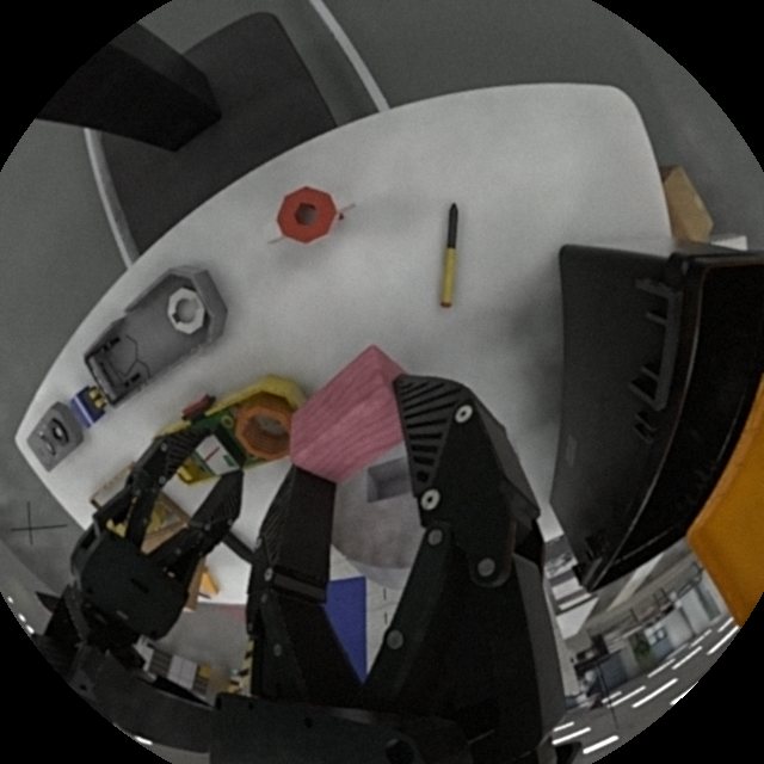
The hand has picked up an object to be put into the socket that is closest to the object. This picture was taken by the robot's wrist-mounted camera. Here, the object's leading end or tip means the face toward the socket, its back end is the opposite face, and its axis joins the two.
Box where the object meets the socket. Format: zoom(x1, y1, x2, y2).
zoom(260, 300, 550, 590)
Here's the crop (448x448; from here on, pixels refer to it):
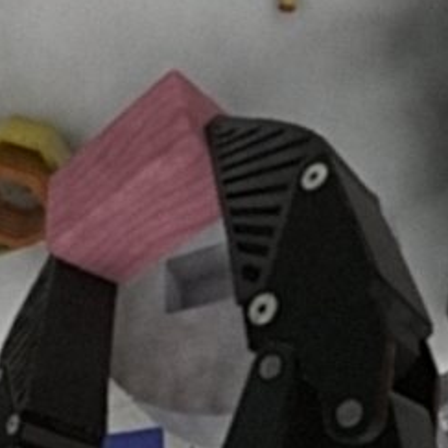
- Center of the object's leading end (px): (179, 205)
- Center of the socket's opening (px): (234, 265)
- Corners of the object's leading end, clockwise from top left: (115, 215), (238, 120), (266, 190), (121, 287)
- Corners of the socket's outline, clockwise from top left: (165, 259), (296, 216), (315, 269), (164, 315)
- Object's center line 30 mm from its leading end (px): (115, 166)
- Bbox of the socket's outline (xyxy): [164, 216, 315, 315]
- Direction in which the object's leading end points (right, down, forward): [0.66, 0.51, 0.56]
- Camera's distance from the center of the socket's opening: 20.5 cm
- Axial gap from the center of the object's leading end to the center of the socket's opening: 50.4 mm
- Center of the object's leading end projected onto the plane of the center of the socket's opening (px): (225, 295)
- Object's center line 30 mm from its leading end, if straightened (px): (144, 134)

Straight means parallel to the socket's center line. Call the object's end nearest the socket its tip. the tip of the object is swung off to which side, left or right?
right

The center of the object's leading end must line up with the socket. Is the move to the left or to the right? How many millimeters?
Right, 8.9 mm

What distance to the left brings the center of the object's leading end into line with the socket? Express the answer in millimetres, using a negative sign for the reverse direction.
-8.9

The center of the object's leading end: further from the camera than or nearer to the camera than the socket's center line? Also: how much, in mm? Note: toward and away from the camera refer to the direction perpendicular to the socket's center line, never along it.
Nearer, 14.7 mm

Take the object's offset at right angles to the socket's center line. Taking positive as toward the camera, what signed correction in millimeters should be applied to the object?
-14.7 mm

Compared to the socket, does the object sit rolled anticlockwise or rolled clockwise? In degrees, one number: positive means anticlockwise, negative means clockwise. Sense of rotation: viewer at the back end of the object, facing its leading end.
-0.3

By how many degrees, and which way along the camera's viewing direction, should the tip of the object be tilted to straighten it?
10.6° toward the camera

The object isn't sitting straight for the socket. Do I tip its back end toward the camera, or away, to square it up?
Away
